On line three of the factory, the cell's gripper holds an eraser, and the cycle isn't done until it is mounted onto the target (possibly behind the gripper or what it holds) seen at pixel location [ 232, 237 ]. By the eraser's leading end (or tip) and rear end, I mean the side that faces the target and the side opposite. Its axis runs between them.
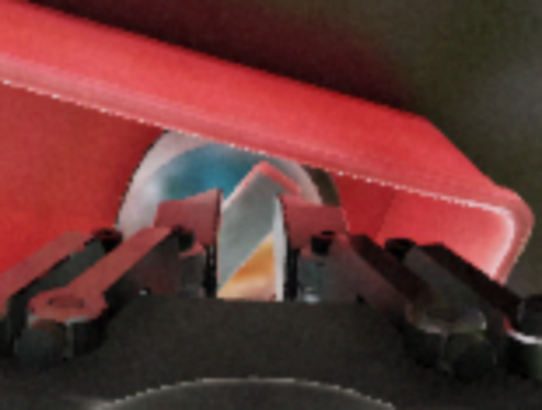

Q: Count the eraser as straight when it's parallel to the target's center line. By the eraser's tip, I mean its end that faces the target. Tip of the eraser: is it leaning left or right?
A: Right.
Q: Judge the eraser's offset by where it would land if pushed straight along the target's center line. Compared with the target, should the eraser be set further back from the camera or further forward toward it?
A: Further back
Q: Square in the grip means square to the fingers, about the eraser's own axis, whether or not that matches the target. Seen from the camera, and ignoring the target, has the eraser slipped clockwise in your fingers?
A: Yes
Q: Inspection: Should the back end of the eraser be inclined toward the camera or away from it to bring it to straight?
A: The back end should be inclined 9° away from the camera.
